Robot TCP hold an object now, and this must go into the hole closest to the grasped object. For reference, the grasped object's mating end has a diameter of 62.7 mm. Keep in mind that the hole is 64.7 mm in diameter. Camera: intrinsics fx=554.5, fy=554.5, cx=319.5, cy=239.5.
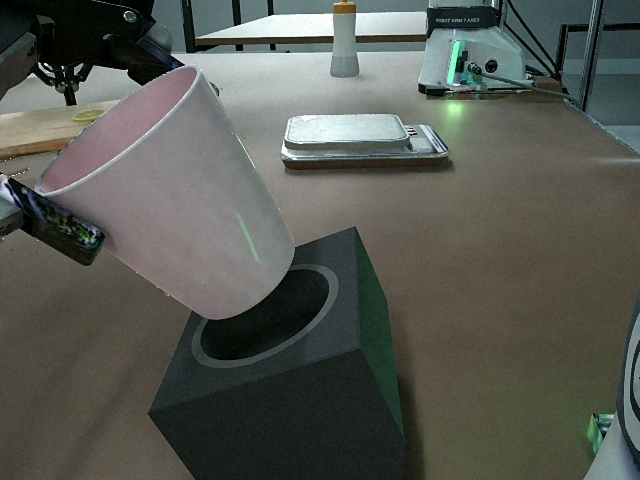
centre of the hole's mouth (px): (264, 311)
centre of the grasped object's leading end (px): (246, 274)
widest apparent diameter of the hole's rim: 143 px
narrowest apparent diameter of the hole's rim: 66 px
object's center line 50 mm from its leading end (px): (175, 193)
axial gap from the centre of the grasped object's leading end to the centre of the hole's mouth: 18.2 mm
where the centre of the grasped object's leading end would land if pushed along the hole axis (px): (263, 305)
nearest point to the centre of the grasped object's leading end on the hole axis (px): (246, 279)
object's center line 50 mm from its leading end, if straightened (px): (193, 177)
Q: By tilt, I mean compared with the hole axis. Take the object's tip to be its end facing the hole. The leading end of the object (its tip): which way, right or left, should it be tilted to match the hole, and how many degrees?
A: Left, 11°
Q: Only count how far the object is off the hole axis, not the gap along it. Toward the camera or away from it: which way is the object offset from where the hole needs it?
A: Away
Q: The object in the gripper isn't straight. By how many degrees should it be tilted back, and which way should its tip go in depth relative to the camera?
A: 7°, tip toward the camera
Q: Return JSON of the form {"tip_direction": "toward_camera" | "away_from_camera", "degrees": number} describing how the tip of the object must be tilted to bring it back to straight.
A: {"tip_direction": "toward_camera", "degrees": 7}
